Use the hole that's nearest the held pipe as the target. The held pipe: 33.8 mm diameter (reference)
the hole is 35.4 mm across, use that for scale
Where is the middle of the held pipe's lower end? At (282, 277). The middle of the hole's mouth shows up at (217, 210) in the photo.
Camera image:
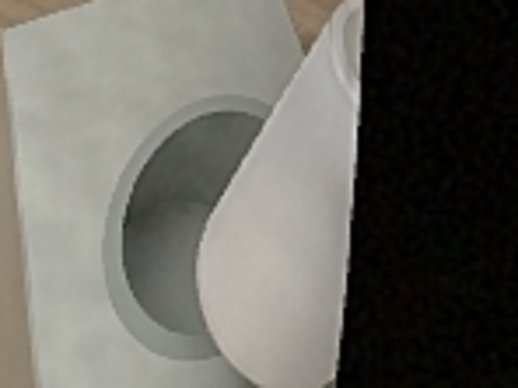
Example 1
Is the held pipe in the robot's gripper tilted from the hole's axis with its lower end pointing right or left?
Left
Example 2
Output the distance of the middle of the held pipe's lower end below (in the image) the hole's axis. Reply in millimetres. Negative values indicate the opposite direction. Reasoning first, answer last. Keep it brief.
Lower end at (282, 277), hole at (217, 210)
Gap along the axis ≈ 16.1 mm
Pushed straight in, it lands at (254, 320)
Its miss has a component of 97.1 px down in the image
Scale that way ≈ 7.01 px/mm
Offset = 97.1 / 7.01 = 13.9 mm
Final answer: 13.9
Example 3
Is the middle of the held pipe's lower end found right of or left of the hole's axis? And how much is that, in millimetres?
Right, 12.7 mm
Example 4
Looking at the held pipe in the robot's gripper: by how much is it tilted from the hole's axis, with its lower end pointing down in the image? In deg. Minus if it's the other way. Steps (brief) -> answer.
Lower end at (282, 277)
20 mm back along its center line: (341, 178)
If it were straight, that would be at (321, 219)
The difference has a component of 50.4 px up in the image
At about 7.13 px/mm, that's 50.4 / 7.13 = 7.1 mm
Its upper end leans asin(7.1 / 20) = 21° that way, so its lower end points down in the image
Final answer: 21
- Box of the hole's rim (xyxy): [121, 111, 302, 335]
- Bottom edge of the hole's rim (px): (179, 333)
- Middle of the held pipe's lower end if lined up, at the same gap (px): (242, 167)
